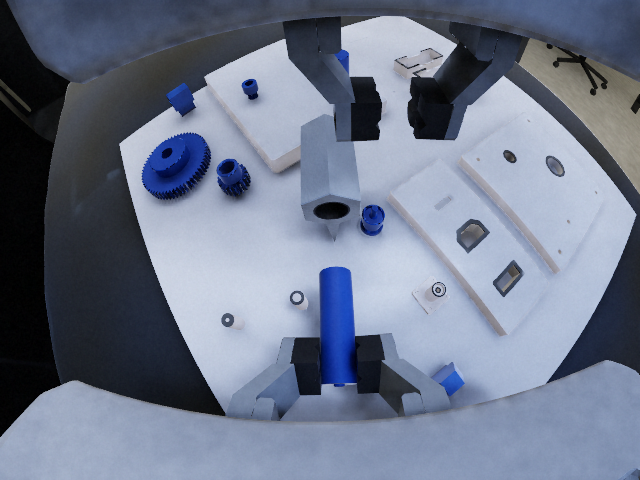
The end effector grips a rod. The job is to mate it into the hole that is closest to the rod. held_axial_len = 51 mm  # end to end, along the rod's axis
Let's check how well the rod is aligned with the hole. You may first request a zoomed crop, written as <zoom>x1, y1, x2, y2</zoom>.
<zoom>210, 110, 490, 390</zoom>
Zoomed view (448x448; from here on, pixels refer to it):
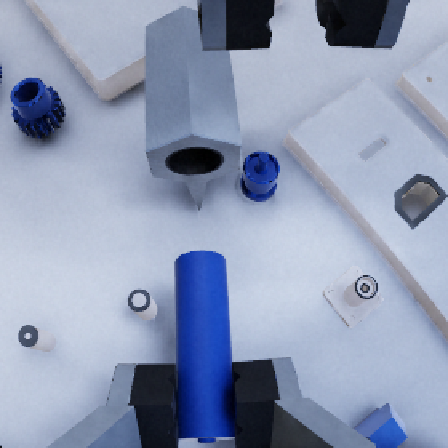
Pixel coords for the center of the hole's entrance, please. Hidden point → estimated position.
x=194, y=162
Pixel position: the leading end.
x=200, y=260
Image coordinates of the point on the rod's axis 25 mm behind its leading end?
x=203, y=345
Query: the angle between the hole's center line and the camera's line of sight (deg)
62
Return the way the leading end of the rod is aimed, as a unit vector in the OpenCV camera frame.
[-0.01, -0.85, 0.53]
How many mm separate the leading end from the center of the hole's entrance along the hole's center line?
30 mm
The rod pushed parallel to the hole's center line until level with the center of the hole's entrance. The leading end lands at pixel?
x=194, y=165
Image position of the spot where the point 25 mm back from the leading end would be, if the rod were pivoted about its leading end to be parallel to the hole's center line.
x=204, y=348
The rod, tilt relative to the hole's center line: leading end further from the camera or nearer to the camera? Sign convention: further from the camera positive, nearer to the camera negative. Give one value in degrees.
+10
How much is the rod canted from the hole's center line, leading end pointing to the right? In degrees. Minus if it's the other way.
+1
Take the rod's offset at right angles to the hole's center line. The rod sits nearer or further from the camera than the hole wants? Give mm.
Further, 2 mm.
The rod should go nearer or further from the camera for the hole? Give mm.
Nearer, 2 mm.
